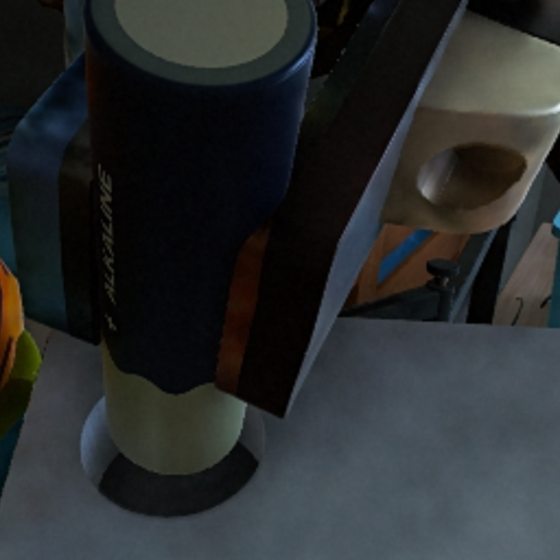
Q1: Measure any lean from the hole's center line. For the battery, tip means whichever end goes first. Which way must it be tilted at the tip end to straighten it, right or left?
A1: right
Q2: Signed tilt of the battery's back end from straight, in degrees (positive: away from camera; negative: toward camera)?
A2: -9°
